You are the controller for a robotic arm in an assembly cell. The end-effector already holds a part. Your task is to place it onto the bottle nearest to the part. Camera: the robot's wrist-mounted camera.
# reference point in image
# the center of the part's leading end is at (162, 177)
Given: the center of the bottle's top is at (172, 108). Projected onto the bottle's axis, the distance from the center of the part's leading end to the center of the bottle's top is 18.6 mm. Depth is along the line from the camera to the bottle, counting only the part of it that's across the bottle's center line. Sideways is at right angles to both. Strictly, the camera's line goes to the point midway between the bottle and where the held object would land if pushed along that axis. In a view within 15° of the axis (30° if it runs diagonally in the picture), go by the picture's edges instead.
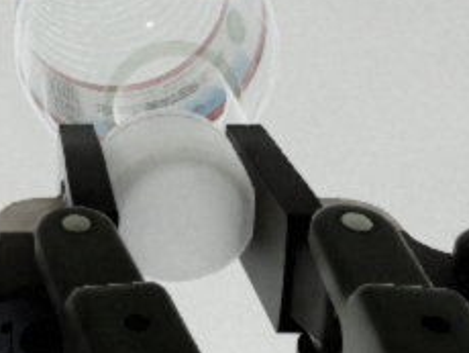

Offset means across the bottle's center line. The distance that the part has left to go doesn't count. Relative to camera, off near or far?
Far

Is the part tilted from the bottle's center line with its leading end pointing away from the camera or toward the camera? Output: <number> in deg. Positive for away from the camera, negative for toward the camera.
+3

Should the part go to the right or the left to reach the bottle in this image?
The right

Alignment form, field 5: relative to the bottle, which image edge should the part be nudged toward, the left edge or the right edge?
Right edge
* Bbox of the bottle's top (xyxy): [103, 43, 243, 171]
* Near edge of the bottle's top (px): (148, 48)
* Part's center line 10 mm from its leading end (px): (172, 204)
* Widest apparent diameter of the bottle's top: 143 px
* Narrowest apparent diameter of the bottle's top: 126 px
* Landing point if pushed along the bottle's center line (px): (146, 130)
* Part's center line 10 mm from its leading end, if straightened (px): (173, 206)
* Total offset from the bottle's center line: 7.4 mm
